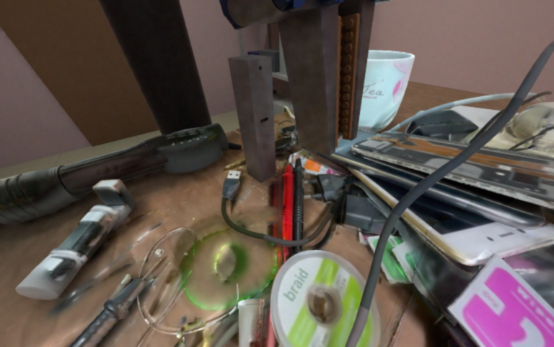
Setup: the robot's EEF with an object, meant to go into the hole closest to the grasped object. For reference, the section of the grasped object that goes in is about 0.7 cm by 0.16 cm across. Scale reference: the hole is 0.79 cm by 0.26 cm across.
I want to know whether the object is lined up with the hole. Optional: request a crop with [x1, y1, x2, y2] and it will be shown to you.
[230, 70, 330, 170]
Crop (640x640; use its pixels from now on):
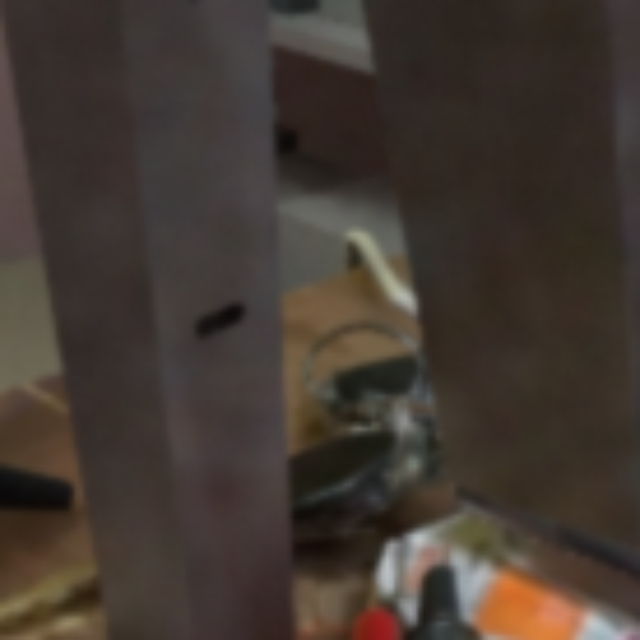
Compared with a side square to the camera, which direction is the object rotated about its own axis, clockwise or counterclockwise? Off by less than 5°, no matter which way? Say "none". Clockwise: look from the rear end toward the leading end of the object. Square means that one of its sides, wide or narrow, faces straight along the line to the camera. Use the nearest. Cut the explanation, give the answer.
counterclockwise
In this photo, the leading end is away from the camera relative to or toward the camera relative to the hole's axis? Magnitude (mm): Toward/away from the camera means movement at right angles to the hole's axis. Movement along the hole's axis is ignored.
toward, 2.8 mm
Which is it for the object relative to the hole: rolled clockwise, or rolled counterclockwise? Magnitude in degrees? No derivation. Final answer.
counterclockwise, 9.3°
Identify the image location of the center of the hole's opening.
(220, 320)
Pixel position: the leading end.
(423, 394)
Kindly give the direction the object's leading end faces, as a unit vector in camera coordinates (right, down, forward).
[-0.67, -0.25, 0.70]
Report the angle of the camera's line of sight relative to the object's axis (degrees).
48.4°
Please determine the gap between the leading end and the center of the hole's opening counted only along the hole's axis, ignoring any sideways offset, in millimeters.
33.6 mm
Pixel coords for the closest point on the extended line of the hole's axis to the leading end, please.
(434, 406)
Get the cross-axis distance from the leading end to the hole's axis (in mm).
2.9 mm
